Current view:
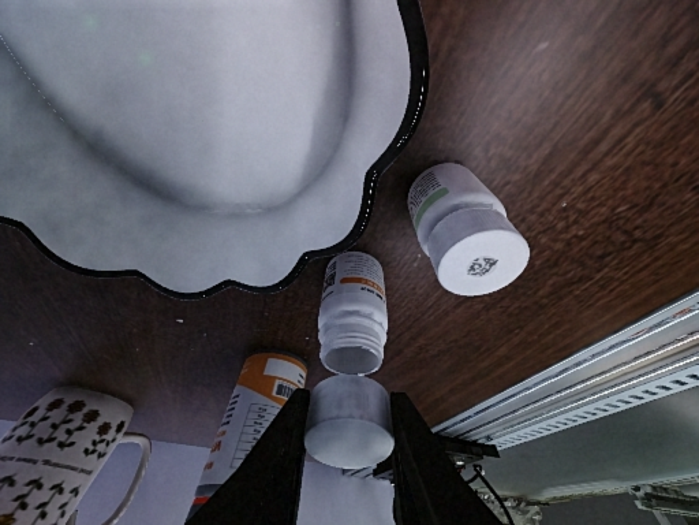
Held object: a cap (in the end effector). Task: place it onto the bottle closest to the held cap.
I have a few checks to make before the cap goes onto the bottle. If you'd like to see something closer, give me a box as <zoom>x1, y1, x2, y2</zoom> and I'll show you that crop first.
<zoom>260, 310, 430, 480</zoom>
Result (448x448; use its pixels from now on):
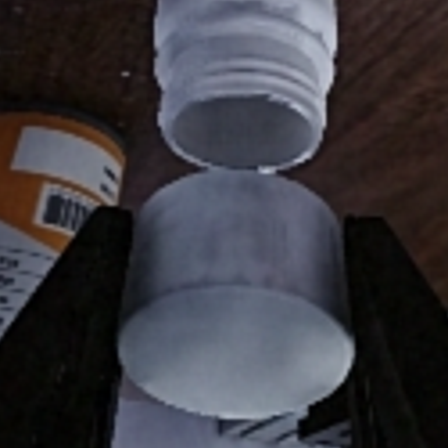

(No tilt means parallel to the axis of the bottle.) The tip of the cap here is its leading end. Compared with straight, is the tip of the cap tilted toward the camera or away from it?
The tip is tilted 13° away from the camera.

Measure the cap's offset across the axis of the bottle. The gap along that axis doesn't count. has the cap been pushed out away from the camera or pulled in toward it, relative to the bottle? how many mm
pushed out away from the camera, 3 mm

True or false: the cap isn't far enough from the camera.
False

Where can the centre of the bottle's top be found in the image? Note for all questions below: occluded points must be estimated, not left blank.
x=241, y=136

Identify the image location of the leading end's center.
x=237, y=240

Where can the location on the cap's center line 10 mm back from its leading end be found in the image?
x=235, y=315

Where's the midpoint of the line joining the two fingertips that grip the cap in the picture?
x=237, y=246

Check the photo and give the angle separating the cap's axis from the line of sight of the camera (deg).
56

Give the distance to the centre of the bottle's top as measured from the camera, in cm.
10.7 cm

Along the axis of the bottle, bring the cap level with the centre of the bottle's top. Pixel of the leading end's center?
x=240, y=146
